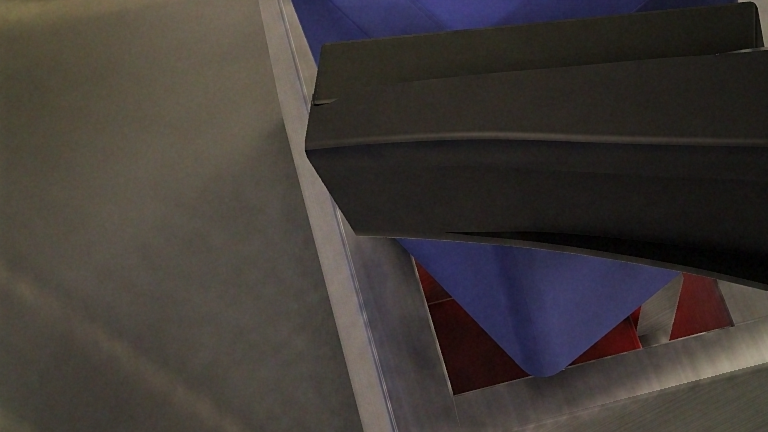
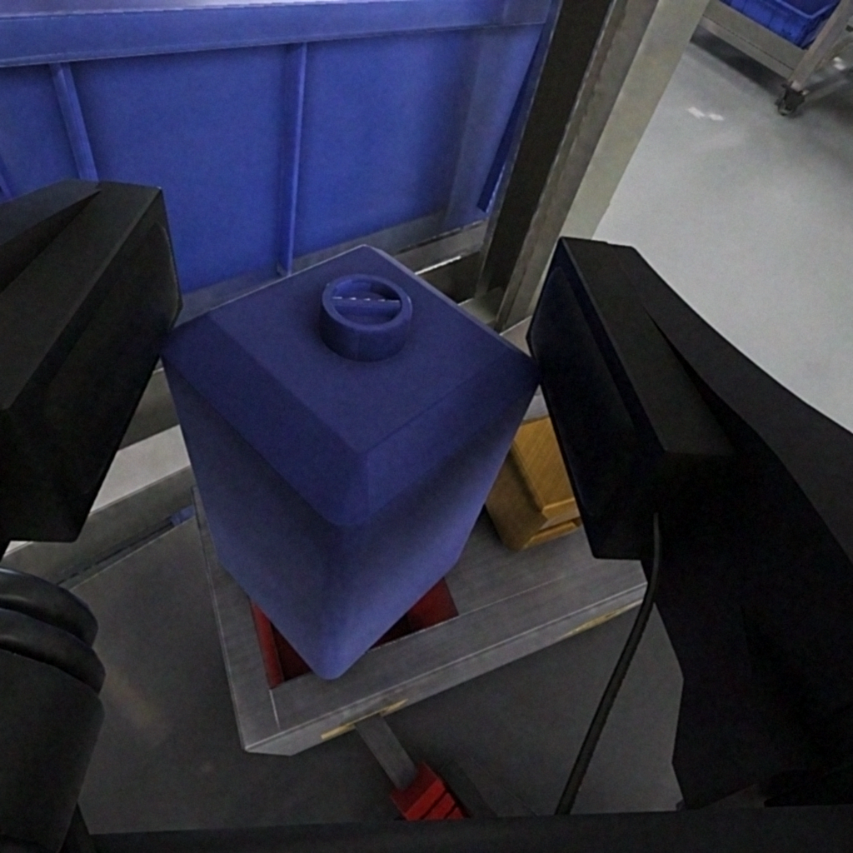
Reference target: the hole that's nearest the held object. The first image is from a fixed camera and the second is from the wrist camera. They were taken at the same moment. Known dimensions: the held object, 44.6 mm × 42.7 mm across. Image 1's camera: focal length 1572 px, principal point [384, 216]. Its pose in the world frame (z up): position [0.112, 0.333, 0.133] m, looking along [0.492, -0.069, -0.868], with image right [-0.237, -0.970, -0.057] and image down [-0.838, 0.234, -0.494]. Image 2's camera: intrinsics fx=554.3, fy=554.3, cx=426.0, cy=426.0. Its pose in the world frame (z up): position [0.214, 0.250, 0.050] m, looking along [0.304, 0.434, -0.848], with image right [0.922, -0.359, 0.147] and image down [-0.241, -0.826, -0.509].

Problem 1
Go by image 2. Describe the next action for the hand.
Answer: Swing the held object's back end 8° toward the viewer, pivoting on its lower end. Roll it 24° clockwise, as seen from its back end. Then slide it straight in.

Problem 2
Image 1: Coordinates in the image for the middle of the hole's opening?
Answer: [549, 231]

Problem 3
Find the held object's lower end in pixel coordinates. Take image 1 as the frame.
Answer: [551, 211]

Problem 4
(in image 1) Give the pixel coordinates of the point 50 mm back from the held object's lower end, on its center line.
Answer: [511, 14]

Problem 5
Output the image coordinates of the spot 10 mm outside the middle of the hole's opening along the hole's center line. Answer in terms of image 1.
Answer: [551, 200]

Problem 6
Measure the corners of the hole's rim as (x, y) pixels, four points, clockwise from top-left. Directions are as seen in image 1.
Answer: [379, 144], [636, 83], [733, 325], [452, 395]

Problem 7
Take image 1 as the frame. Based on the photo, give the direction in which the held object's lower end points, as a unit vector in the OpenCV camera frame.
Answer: [0.19, 0.52, 0.83]

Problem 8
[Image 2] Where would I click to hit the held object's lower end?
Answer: [341, 553]

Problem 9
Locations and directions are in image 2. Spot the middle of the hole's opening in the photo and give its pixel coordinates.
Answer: [341, 562]

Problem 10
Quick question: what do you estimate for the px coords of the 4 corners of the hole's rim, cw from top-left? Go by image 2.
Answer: [228, 510], [398, 463], [458, 616], [269, 688]

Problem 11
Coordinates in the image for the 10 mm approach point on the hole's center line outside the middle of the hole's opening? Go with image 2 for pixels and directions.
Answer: [342, 549]

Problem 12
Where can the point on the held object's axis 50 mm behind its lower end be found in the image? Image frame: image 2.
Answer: [353, 427]

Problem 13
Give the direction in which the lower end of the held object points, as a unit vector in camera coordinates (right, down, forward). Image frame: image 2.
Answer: [-0.16, 0.62, 0.76]

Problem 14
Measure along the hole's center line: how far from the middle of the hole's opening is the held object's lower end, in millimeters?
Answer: 7 mm

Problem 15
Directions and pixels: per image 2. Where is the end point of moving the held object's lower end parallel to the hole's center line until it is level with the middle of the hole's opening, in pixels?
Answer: [340, 562]

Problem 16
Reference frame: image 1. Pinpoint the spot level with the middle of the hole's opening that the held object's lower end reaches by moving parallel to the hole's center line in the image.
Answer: [549, 233]

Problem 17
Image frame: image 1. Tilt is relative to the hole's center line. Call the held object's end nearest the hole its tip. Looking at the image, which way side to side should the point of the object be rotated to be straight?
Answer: Left

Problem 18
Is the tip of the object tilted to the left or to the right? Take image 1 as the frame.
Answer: The tip is tilted to the right.
